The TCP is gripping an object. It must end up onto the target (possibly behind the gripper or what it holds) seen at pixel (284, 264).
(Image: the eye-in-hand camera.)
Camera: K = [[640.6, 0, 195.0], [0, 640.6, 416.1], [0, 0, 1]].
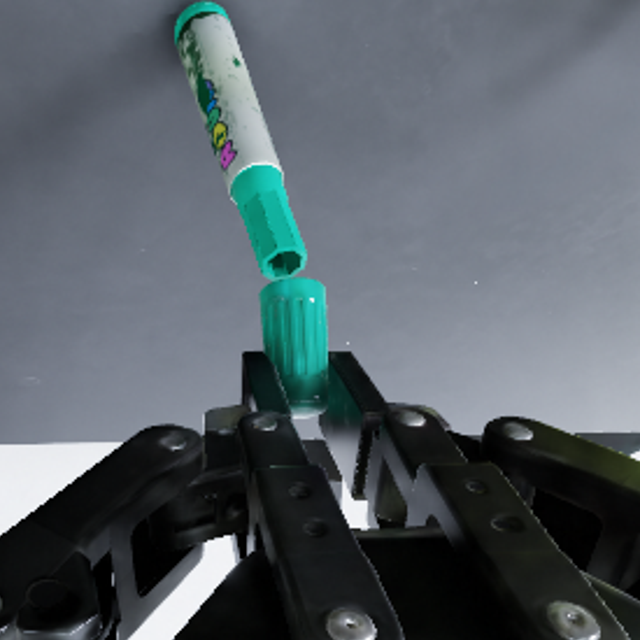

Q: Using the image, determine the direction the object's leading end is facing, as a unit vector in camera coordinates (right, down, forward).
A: [-0.02, -0.97, 0.25]
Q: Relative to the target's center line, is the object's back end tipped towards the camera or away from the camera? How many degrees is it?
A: 12° away
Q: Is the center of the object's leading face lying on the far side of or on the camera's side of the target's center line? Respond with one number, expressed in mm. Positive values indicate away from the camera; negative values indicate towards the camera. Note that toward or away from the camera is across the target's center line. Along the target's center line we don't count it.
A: 0.8
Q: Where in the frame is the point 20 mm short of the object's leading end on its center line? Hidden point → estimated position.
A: (296, 364)
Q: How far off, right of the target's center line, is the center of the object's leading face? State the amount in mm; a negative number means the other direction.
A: -0.6
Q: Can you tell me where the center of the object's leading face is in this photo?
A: (291, 291)
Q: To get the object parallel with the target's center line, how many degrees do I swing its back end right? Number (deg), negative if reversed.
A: 14
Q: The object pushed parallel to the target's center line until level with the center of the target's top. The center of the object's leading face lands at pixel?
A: (282, 266)
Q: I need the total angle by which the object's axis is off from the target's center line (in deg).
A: 18
